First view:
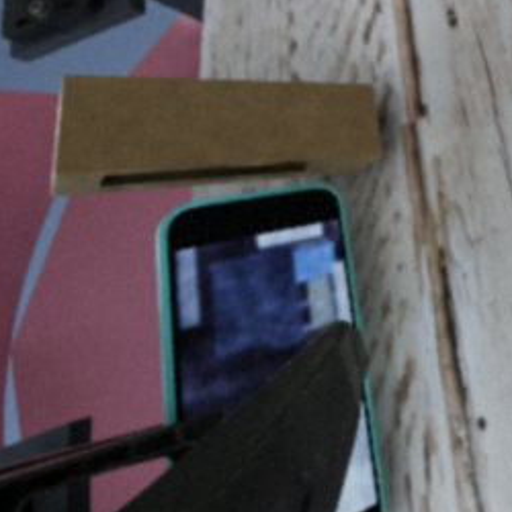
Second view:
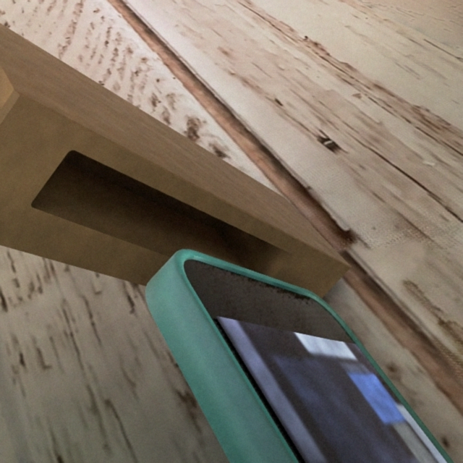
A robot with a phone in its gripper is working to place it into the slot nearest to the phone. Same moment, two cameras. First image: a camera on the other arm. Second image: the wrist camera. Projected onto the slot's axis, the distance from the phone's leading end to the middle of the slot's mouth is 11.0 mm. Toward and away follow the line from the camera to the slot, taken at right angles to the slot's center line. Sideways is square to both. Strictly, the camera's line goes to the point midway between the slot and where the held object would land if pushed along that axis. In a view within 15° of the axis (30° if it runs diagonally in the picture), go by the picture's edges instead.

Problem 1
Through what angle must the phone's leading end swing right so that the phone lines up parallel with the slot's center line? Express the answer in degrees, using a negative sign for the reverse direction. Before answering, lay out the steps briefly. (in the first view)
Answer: Leading end at x=256, y=193
50 mm back along its center line: x=266, y=301
If it were straight, that would be at x=261, y=302
The difference has a component of 5.5 px right
At about 2.6 px/mm, that's 5.5 / 2.6 = 2.1 mm
Its tail end leans asin(2.1 / 50) = 2° that way, so its leading end points left
=> 2

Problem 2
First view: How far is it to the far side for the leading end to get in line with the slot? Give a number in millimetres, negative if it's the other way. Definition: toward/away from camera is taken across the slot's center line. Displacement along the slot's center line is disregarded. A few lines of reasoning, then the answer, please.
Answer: The first view: leading end at x=256, y=193, slot at x=217, y=173
The second view: leading end at x=244, y=284, slot at x=189, y=236
Let g be the gap along the axis, d the offset away from the first view's camera, and s the offset to the right in the first view
s ≈ 15.4 mm
In the first view it looks 12.0 mm out along the axis: 0.96 g + 0.29 d - 0.01 s = 12.0
In the second view it looks 4.3 mm across the axis (right is positive): -0.82 d + 0.58 s = 4.3
Solving: g = 11.0 mm, d = 5.6 mm
=> -5.6

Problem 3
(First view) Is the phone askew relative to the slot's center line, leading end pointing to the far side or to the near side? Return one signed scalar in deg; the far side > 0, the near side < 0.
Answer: -5
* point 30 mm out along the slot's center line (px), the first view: x=219, y=237
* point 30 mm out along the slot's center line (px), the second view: x=251, y=321
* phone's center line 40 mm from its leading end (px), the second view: x=334, y=416
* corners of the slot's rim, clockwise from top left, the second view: x=70, y=148, x=293, y=254, x=262, y=289, x=28, y=207
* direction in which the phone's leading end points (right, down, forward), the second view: [-0.48, -0.68, 0.56]
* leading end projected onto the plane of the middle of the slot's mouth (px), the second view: x=224, y=257
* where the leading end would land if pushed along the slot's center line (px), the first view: x=255, y=171

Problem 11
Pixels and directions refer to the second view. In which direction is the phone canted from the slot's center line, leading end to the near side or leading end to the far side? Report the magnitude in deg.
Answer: near side, 5°

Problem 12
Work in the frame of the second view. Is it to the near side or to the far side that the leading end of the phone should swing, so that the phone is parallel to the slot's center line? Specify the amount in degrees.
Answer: far side, 5°
